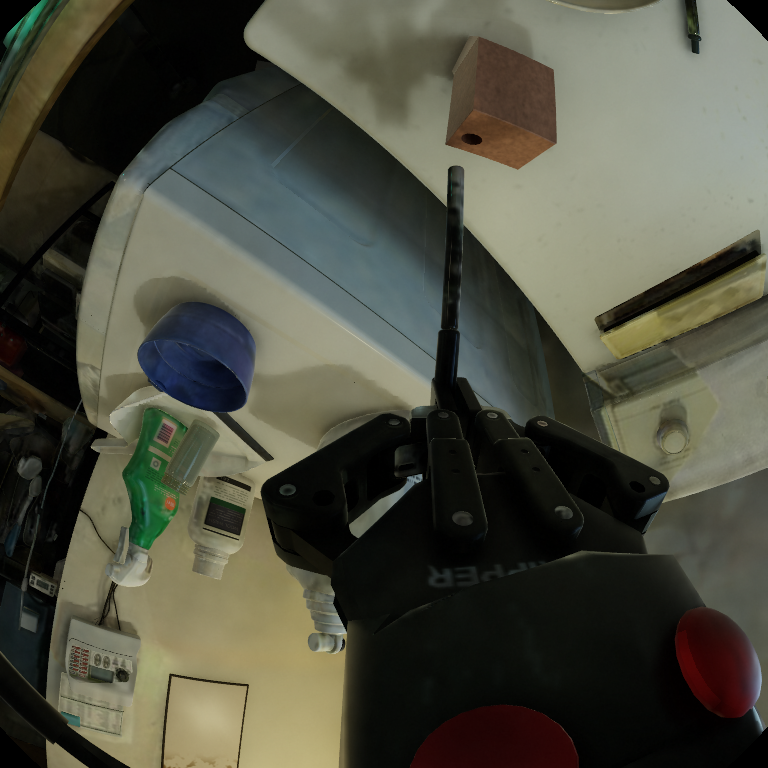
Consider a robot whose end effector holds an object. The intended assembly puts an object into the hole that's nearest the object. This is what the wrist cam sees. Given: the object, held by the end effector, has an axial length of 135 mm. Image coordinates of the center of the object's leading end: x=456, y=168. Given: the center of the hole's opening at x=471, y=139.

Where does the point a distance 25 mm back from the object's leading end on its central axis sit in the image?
x=455, y=211
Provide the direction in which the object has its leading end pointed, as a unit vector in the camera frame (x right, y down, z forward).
[0.06, -0.99, -0.11]
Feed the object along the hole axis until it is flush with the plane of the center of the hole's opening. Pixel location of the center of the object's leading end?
x=459, y=140
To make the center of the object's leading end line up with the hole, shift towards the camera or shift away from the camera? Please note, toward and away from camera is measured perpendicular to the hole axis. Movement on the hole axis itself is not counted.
Towards
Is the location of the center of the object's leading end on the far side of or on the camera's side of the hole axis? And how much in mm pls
2.8 mm to the far side
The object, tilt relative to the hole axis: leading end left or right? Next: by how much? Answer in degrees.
5 degrees left
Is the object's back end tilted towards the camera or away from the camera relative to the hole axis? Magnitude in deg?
0 degrees
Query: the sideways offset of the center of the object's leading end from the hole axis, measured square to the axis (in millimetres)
6.8
